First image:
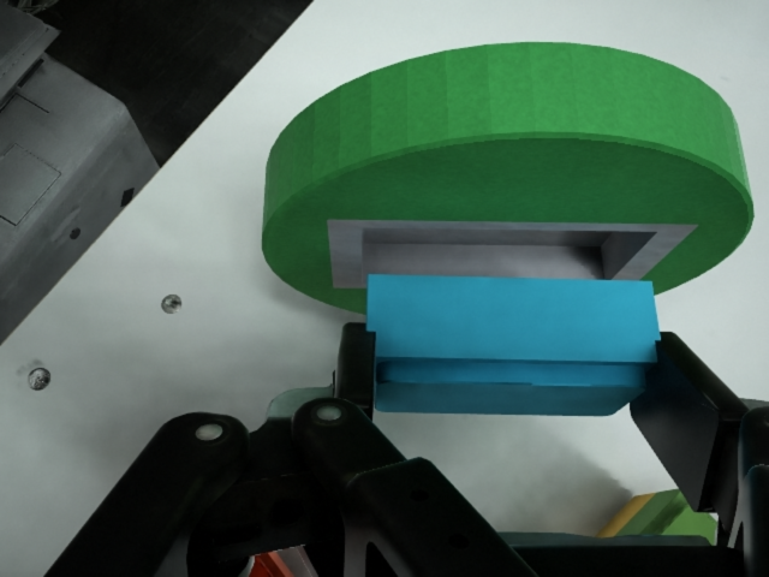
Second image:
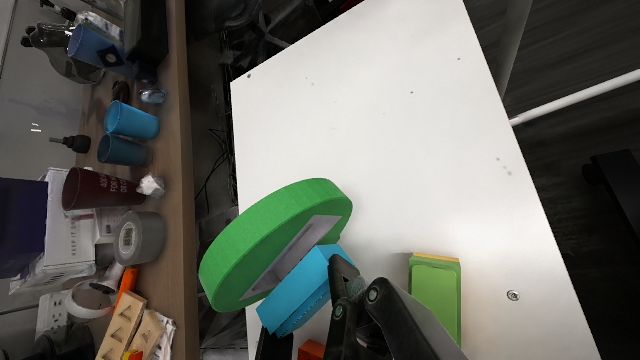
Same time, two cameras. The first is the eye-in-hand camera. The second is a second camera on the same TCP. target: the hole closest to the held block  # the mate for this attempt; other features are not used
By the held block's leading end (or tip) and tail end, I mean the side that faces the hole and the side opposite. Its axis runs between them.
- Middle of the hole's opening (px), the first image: [496, 259]
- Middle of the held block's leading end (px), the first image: [497, 304]
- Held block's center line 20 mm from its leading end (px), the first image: [502, 384]
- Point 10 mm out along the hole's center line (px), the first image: [498, 296]
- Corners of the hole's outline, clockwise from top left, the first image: [362, 227], [657, 231], [605, 285], [361, 283]
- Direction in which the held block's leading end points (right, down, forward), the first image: [0.01, -0.91, 0.41]
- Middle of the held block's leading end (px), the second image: [298, 275]
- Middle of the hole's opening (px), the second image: [293, 256]
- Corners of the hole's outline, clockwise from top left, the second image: [309, 223], [333, 223], [281, 280], [248, 292]
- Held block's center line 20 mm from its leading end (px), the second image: [314, 301]
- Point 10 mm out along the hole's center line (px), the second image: [301, 267]
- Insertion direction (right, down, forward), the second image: [-0.62, -0.65, 0.45]
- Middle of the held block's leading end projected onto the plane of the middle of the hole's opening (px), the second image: [287, 258]
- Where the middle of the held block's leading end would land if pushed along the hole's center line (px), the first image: [494, 250]
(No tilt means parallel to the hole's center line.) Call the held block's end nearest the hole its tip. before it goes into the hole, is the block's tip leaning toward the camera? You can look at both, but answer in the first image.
no
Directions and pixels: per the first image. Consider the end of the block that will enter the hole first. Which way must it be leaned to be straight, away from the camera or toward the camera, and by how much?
Toward the camera, 4°
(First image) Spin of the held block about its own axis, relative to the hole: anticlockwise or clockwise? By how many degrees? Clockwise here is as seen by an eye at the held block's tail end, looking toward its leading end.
0°
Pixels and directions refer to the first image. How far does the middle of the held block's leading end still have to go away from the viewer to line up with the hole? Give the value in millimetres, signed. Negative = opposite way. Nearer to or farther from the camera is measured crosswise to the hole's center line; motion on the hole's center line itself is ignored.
6.6
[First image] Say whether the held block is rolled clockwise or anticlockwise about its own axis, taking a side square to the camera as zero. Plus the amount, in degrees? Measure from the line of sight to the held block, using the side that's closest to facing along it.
Clockwise, 11°
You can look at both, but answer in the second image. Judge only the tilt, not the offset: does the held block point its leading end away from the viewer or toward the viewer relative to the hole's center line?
Away
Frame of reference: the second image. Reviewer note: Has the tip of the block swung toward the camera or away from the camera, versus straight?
The tip has swung 3° away from the camera.
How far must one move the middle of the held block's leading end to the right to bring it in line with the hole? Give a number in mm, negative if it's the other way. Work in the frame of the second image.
4.8
